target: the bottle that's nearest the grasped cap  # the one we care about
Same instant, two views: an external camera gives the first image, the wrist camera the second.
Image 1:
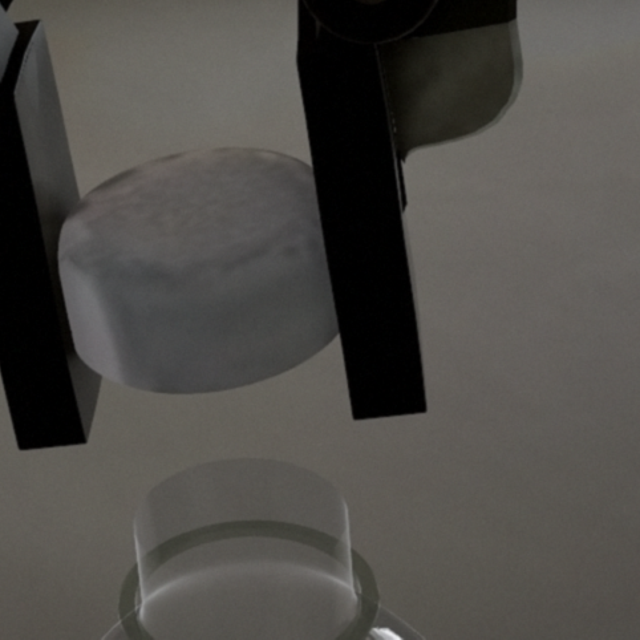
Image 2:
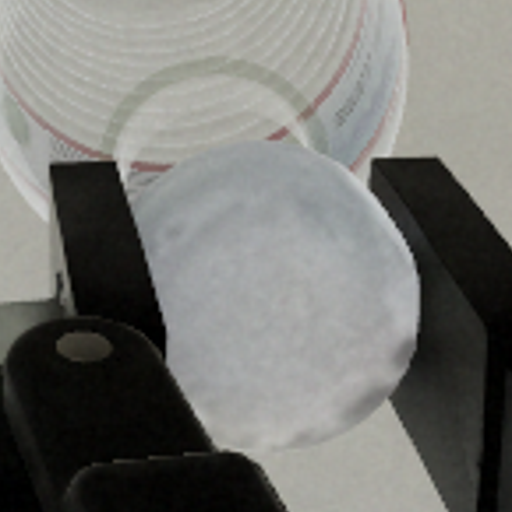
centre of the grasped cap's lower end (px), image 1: [213, 312]
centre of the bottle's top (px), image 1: [240, 517]
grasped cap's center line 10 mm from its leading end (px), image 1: [195, 225]
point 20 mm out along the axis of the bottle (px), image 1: [224, 352]
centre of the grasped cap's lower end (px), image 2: [251, 276]
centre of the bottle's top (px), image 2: [221, 200]
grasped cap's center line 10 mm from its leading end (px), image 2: [273, 316]
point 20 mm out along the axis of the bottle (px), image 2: [239, 274]
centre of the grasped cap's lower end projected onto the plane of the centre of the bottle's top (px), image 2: [226, 179]
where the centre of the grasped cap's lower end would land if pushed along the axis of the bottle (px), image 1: [234, 532]

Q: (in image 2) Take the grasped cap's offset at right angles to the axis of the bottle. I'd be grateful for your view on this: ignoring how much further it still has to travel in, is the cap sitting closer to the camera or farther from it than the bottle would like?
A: closer

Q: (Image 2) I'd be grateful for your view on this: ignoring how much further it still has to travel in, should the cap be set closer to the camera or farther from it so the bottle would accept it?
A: farther

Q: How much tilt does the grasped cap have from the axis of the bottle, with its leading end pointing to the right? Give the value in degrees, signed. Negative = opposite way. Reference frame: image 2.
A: -6

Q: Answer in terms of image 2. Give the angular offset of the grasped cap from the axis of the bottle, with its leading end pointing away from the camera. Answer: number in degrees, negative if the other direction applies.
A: +2

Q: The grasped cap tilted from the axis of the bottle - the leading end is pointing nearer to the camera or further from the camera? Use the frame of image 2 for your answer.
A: further

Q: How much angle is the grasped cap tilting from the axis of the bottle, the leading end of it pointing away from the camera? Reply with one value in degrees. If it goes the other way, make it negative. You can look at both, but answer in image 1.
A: +3

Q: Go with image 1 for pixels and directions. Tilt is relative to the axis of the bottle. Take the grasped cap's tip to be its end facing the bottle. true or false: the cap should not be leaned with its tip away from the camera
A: true
